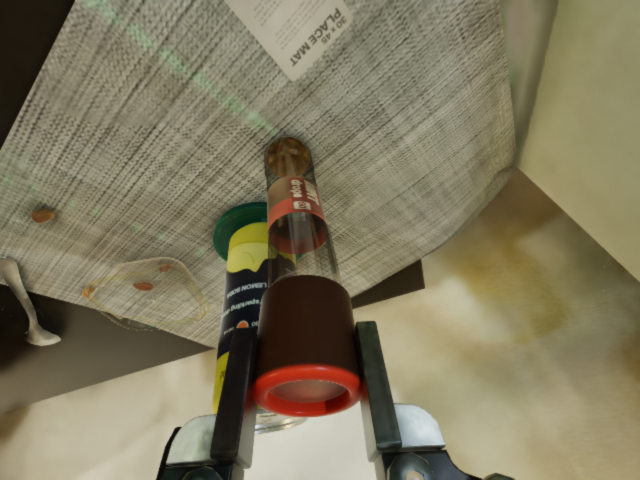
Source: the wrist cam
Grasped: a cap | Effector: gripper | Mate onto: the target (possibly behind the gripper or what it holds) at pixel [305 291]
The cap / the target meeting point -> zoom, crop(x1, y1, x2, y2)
crop(190, 210, 380, 400)
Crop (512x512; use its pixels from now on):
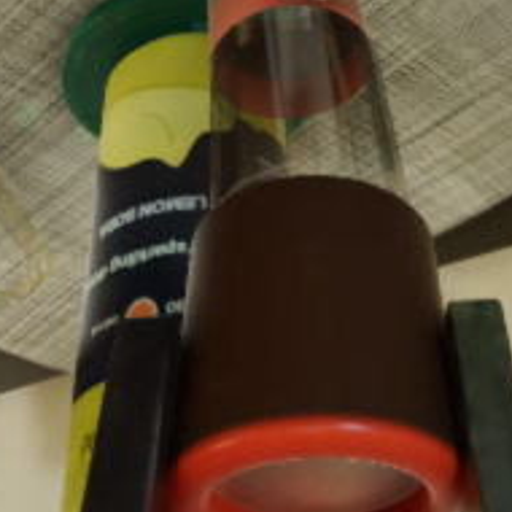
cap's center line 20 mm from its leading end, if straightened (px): (328, 380)
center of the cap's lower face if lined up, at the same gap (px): (315, 256)
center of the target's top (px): (310, 218)
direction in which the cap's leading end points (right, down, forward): [-0.03, -0.65, 0.76]
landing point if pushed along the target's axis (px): (309, 218)
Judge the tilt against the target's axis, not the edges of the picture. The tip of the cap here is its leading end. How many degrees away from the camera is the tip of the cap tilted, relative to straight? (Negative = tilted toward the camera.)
7.2°
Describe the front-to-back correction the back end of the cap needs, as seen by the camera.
Leaning away from the camera
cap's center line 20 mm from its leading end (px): (313, 373)
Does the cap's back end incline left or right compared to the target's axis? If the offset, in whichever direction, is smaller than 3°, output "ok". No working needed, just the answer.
left
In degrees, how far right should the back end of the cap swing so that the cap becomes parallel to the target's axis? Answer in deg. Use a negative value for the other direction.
+5.5
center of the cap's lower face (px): (313, 255)
